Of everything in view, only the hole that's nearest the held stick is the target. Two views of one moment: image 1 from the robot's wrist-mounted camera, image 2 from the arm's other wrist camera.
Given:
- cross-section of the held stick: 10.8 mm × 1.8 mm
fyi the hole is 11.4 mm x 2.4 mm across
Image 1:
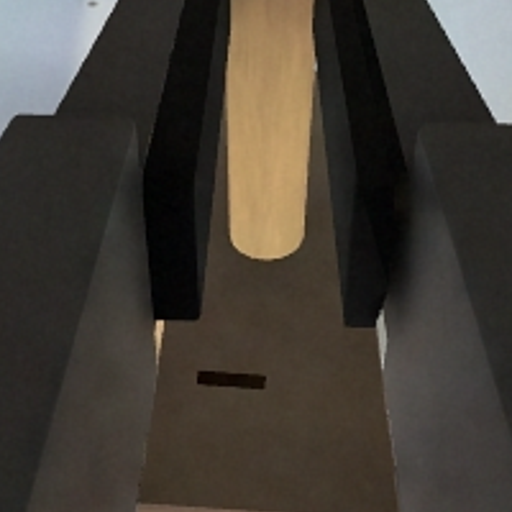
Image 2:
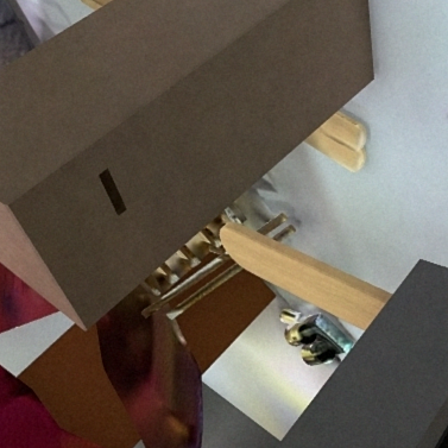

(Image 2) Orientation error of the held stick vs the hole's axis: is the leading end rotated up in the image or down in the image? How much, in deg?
3° down
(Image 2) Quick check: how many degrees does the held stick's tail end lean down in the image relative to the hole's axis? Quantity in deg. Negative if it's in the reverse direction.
-3
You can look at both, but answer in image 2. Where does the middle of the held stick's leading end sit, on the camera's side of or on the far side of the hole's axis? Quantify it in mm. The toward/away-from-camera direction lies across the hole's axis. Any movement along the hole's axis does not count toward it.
5.0 mm to the far side
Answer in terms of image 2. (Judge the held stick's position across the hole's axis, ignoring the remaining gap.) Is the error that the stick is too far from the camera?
Yes
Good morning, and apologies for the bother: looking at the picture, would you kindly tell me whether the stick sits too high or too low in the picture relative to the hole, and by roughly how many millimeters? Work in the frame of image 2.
Too high, by 3.0 mm
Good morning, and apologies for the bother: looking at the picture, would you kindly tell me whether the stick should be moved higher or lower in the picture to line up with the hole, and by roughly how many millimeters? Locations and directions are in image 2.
Lower, by 3.0 mm
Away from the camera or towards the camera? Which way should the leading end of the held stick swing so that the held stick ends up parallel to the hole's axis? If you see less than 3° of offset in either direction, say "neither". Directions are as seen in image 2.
Towards
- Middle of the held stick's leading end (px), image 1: (266, 256)
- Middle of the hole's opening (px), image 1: (231, 380)
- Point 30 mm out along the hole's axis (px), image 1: (247, 266)
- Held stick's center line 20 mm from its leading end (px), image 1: (268, 160)
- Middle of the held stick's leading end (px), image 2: (223, 238)
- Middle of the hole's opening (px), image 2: (113, 192)
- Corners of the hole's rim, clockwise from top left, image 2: (98, 175), (107, 167), (126, 209), (118, 216)
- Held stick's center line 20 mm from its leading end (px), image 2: (303, 277)
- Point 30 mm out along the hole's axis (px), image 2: (215, 253)
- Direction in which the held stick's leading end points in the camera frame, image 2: [-0.71, -0.33, 0.62]
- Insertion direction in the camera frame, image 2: [-0.73, -0.40, 0.56]
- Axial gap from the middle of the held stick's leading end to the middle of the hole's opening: 26.1 mm
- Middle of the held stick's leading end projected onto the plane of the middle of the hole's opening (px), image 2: (136, 189)
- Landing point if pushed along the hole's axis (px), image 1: (250, 352)
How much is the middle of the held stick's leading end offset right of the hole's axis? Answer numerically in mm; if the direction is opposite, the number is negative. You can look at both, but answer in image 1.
2.5
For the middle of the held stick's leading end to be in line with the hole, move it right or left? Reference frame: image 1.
Left
